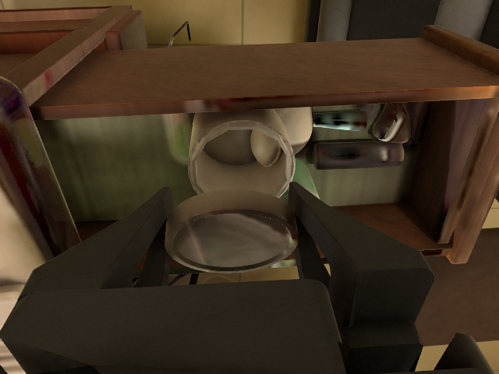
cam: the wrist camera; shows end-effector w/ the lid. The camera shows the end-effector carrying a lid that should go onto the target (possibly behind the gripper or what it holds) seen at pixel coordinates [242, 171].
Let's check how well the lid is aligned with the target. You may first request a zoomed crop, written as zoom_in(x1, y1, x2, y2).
zoom_in(100, 50, 390, 340)
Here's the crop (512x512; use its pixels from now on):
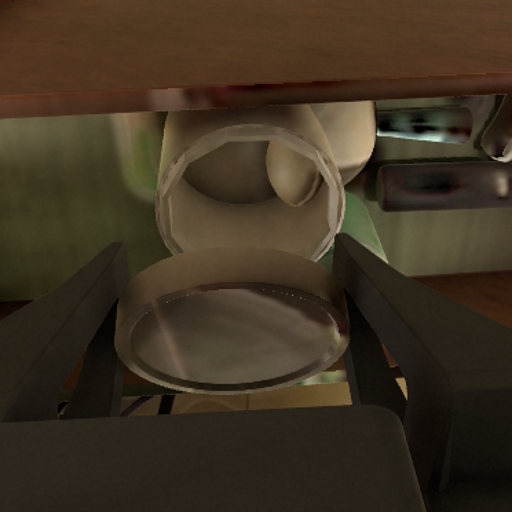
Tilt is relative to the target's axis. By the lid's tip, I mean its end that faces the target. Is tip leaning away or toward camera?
toward
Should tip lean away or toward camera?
away
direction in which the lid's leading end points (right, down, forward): [-0.06, -0.80, 0.60]
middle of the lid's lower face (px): (232, 312)
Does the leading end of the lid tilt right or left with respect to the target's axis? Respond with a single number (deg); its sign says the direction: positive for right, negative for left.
+1
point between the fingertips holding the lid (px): (230, 257)
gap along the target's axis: 0.028 m
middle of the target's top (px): (251, 215)
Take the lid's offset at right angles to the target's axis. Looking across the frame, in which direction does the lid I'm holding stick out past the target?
To the left.
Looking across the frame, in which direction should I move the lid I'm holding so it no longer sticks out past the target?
To the right.
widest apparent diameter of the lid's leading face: 228 px
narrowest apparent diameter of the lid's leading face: 117 px
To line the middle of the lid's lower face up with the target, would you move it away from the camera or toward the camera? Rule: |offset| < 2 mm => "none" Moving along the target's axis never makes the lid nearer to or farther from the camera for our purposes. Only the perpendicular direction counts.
toward
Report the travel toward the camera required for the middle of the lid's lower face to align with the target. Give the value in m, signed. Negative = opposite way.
+0.009
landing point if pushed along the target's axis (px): (229, 245)
